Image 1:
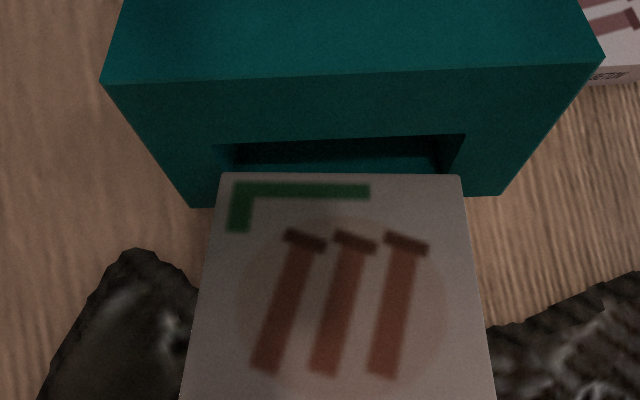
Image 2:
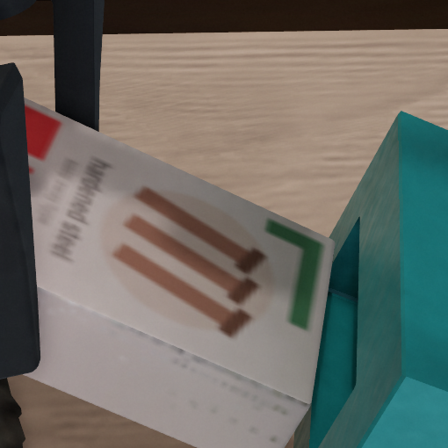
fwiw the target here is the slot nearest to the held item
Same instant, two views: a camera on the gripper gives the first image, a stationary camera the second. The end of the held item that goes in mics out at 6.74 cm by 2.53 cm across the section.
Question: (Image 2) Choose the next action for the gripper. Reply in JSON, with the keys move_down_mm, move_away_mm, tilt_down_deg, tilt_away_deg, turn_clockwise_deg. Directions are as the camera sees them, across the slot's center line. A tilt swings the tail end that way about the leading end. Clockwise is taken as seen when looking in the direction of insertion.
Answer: {"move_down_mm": -7.2, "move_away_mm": -5.3, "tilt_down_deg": 3, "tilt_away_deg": -2, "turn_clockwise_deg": 0}
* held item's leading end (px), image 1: [338, 193]
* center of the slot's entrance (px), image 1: [337, 165]
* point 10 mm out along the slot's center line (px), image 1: [339, 195]
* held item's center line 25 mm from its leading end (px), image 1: [337, 272]
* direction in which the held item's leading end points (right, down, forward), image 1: [0.03, -0.87, 0.48]
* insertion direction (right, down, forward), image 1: [-0.03, -0.88, 0.47]
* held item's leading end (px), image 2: [303, 352]
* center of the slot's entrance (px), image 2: [335, 332]
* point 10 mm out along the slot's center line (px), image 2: [298, 318]
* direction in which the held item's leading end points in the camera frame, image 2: [0.88, 0.41, 0.22]
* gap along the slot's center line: 4 mm
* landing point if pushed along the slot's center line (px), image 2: [320, 358]
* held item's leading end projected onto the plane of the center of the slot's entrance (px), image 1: [337, 181]
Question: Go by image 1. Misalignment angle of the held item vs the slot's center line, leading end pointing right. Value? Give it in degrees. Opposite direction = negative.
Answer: 3
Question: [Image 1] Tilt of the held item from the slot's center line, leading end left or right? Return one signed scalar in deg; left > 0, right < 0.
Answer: -3
